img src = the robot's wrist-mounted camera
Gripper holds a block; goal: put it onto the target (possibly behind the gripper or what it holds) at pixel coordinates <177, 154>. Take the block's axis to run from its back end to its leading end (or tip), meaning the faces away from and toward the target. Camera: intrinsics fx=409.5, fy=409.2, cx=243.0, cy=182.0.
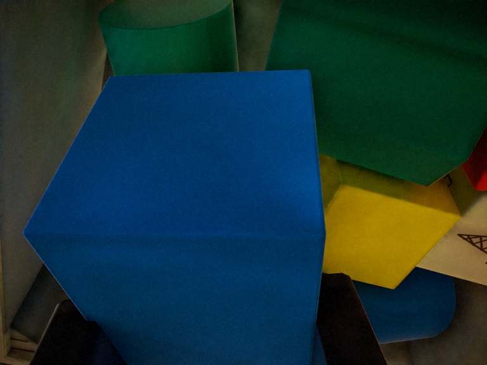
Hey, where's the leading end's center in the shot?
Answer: (228, 207)
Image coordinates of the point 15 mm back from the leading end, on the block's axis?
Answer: (219, 275)
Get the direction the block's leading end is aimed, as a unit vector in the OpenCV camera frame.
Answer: [0.06, -0.71, 0.70]
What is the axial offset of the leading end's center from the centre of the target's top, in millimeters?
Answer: 21
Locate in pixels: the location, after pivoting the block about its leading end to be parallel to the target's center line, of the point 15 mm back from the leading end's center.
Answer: (219, 271)
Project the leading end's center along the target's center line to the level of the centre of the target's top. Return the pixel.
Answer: (236, 145)
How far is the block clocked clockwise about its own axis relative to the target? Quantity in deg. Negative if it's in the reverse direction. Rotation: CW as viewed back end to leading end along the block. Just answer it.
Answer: +1
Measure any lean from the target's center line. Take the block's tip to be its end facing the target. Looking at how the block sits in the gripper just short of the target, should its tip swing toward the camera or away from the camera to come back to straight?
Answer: Its tip should swing 5° away from the camera.
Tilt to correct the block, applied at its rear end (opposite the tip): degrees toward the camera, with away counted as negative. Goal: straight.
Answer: 5°
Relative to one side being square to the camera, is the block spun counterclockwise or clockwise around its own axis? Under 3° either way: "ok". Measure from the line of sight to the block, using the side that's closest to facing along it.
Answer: counterclockwise
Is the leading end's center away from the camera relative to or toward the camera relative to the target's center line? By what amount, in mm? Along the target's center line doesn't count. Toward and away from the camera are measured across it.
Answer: 6 mm toward
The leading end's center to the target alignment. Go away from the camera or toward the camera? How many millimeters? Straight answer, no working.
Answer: 6 mm away
